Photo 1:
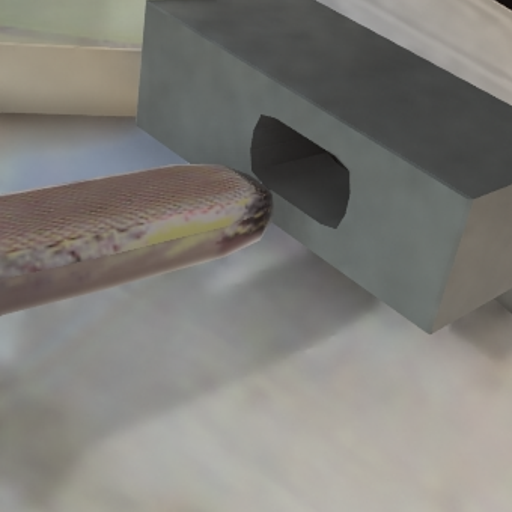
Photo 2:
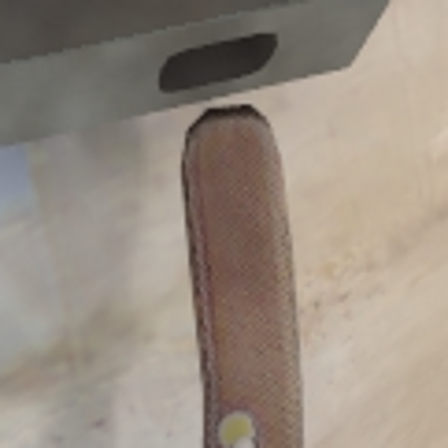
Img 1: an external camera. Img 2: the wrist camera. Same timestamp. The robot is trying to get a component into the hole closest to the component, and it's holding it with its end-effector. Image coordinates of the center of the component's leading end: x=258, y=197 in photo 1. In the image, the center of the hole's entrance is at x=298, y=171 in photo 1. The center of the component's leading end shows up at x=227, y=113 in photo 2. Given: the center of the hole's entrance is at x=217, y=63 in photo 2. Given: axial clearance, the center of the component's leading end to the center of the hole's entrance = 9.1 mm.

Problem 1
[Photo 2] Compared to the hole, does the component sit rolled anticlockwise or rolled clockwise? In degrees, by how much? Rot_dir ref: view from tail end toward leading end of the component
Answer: anticlockwise, 9.1°
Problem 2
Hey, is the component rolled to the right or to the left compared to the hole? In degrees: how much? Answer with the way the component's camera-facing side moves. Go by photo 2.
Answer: left, 9.1°
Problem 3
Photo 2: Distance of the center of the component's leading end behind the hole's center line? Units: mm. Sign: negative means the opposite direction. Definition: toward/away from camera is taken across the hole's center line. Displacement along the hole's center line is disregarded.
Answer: 3.1
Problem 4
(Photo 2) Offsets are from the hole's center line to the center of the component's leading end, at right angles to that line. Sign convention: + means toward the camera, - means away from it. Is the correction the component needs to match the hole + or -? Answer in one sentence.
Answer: The correction is +.
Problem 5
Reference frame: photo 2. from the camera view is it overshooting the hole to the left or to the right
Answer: to the left
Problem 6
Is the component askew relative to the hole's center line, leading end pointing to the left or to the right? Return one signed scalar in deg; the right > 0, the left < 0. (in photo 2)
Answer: 12.7
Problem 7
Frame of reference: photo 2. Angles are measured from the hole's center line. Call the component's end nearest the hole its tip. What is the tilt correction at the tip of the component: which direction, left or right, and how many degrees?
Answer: Left, 12.7°
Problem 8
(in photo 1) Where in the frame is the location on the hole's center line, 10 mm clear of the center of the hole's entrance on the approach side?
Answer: x=255, y=182
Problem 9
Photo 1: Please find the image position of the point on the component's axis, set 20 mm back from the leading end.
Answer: x=146, y=219
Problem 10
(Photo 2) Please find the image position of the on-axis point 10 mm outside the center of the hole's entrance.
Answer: x=230, y=108
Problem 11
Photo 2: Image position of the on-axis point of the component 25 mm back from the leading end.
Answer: x=235, y=230
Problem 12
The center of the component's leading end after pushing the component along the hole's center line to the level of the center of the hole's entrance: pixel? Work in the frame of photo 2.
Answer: x=215, y=72
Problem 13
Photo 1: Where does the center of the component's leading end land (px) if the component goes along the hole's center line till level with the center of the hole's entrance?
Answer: x=296, y=186
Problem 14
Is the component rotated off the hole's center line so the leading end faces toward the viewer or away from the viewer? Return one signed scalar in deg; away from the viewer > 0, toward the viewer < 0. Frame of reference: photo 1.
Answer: -12.0
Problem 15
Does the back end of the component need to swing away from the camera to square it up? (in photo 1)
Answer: No
